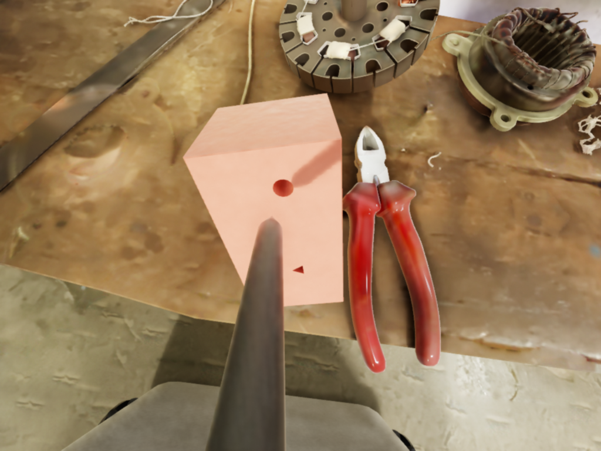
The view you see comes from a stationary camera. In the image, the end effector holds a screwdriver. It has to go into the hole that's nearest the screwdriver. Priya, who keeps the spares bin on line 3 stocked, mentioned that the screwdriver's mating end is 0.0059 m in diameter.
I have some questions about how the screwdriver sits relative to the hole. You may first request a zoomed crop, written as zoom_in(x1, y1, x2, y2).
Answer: zoom_in(160, 130, 350, 320)
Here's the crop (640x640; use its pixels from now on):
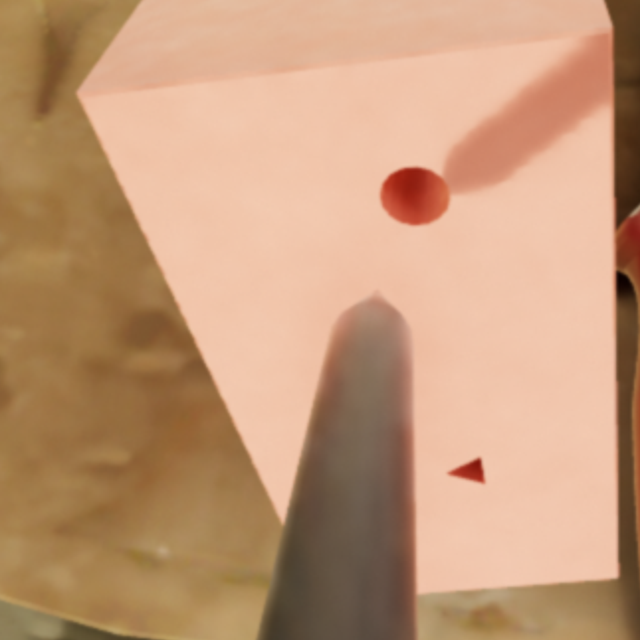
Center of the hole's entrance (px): (415, 197)
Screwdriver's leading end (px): (377, 288)
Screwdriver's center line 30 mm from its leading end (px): (358, 475)
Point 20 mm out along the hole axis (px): (406, 335)
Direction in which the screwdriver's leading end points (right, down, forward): [-0.08, -0.35, 0.93]
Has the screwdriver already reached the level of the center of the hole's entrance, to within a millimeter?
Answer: No
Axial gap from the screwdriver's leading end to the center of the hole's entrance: 15 mm
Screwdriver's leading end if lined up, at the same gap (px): (408, 299)
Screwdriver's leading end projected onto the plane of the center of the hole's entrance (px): (388, 187)
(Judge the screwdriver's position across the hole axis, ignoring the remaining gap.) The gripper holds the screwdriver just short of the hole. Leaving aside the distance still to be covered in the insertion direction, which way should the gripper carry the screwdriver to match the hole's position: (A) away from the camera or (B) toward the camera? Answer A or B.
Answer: A
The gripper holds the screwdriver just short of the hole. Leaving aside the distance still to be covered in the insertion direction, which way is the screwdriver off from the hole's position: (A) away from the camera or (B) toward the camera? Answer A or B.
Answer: B
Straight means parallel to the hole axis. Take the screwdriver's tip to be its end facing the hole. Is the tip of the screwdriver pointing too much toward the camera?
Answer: No
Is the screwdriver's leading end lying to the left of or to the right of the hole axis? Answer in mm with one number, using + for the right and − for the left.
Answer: -3
